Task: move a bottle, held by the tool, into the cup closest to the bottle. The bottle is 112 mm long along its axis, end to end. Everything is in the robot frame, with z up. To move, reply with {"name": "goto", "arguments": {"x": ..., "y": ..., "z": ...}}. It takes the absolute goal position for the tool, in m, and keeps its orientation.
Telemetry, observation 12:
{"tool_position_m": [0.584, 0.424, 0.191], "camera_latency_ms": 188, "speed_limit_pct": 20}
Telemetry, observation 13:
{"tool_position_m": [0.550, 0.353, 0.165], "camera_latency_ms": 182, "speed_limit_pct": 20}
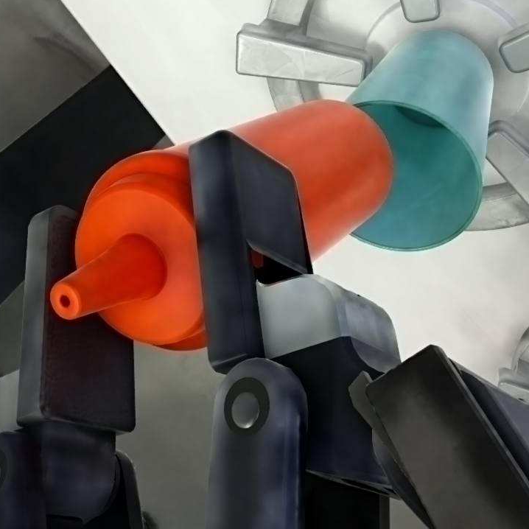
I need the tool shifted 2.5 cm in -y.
{"name": "goto", "arguments": {"x": 0.550, "y": 0.328, "z": 0.165}}

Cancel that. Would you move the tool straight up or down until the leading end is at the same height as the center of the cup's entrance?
{"name": "goto", "arguments": {"x": 0.550, "y": 0.353, "z": 0.153}}

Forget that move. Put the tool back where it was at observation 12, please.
{"name": "goto", "arguments": {"x": 0.584, "y": 0.424, "z": 0.191}}
